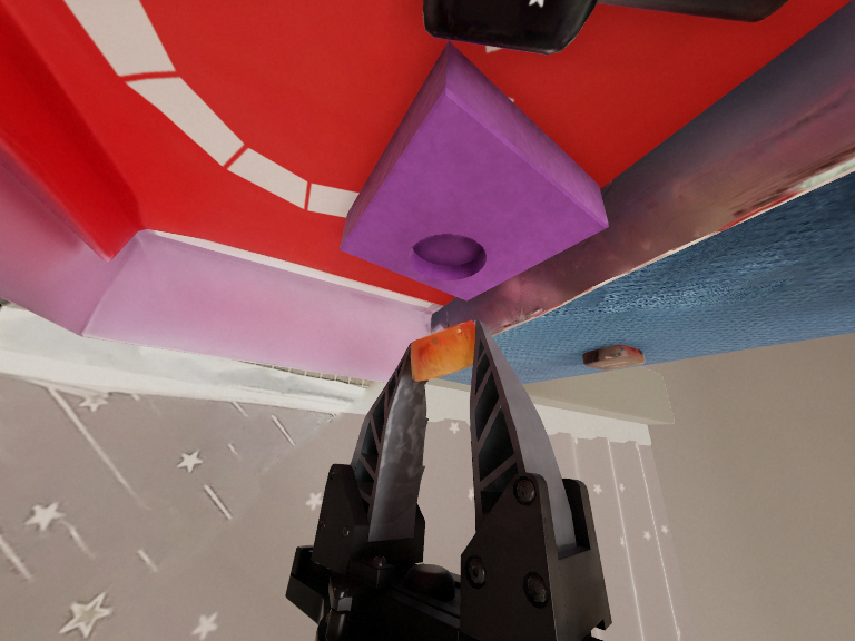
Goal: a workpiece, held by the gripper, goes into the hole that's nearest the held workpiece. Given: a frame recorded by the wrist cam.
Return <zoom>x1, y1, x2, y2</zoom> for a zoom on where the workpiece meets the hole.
<zoom>350, 180, 560, 390</zoom>
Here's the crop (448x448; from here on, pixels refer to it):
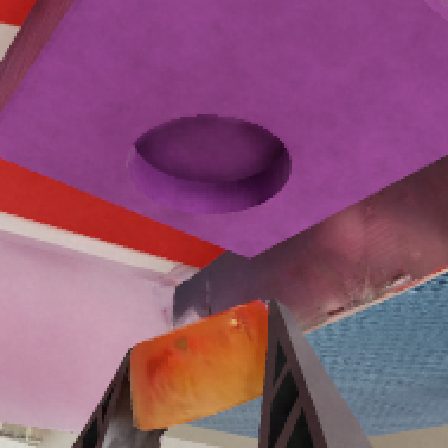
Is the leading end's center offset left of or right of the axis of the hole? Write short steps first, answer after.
Leading end at (195, 322), hole at (208, 170)
Gap along the axis ≈ 37.4 mm
Pushed straight in, it lands at (202, 178)
Its miss has a component of 5.8 px left
Scale that way ≈ 4.18 px/mm
Offset = 5.8 / 4.18 = 1.4 mm
So: Left
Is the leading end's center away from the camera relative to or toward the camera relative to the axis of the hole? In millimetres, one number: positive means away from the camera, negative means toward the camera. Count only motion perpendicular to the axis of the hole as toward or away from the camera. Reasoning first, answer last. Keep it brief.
Leading end at (195, 322), hole at (208, 170)
Gap along the axis ≈ 37.4 mm
Pushed straight in, it lands at (202, 178)
Its miss has a component of 7.5 px away from the camera
Scale that way ≈ 2.46 px/mm
Offset = 7.5 / 2.46 = 3.0 mm
So: +3.0
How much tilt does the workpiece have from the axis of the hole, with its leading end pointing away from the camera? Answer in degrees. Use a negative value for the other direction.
-23
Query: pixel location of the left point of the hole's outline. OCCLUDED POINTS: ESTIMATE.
(126, 168)
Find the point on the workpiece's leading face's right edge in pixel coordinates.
(263, 297)
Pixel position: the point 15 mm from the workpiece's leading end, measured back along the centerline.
(219, 387)
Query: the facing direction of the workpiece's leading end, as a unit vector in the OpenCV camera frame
[-0.34, -0.94, 0.03]
